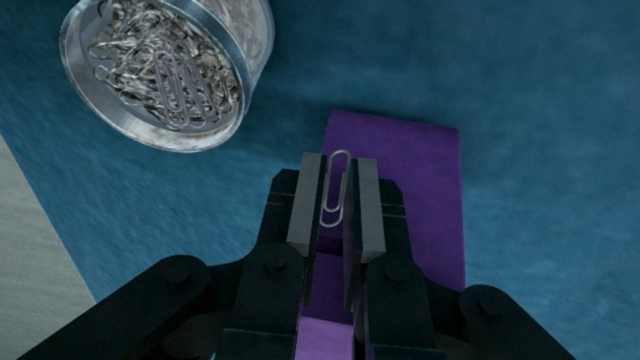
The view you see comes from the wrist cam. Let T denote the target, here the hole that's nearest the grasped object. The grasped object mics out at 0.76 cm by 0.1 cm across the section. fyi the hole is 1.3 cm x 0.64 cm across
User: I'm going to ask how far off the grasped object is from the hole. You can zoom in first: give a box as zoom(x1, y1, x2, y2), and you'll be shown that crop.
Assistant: zoom(270, 140, 400, 270)
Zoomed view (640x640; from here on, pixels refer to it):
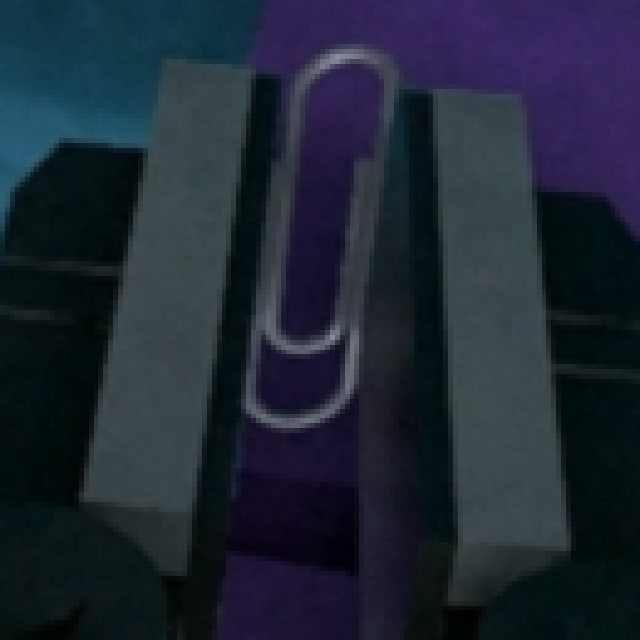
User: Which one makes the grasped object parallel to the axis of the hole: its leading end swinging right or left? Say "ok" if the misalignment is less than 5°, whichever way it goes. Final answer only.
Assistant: ok
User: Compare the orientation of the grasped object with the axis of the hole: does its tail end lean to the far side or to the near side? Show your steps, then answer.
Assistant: Leading end at [292, 426]
20 mm back along its center line: [326, 173]
If it were straight, that would be at [320, 216]
The difference has a component of 47.0 px to the far side
At about 12.56 px/mm, that's 47.0 / 12.56 = 3.7 mm
Its tail end leans asin(3.7 / 20) = 11° that way, so its leading end points to the near side
=> far side
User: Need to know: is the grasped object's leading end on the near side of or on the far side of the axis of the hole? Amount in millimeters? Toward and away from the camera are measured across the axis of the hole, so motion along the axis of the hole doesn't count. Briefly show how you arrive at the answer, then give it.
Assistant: Leading end at [292, 426], hole at [318, 524]
Gap along the axis ≈ 0.9 mm
Pushed straight in, it lands at [291, 435]
Its miss has a component of 84.6 px to the far side
Scale that way ≈ 12.87 px/mm
Offset = 84.6 / 12.87 = 6.6 mm
=> far side, 6.6 mm
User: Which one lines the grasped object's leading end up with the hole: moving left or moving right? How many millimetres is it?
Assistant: right, 2.4 mm
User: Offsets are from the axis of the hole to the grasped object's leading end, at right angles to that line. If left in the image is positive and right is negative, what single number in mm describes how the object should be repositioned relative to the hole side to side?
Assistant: -2.4 mm
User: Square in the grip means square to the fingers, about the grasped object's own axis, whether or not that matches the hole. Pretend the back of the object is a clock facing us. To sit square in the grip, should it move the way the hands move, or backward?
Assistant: It should move the way the hands move, 15°.
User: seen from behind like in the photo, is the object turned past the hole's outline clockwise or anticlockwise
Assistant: anticlockwise
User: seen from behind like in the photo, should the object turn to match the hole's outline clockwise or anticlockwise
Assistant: clockwise
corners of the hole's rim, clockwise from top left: [224, 465], [428, 501], [416, 585], [206, 548]
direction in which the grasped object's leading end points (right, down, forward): [-0.09, 0.80, 0.59]
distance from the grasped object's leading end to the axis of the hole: 7.0 mm
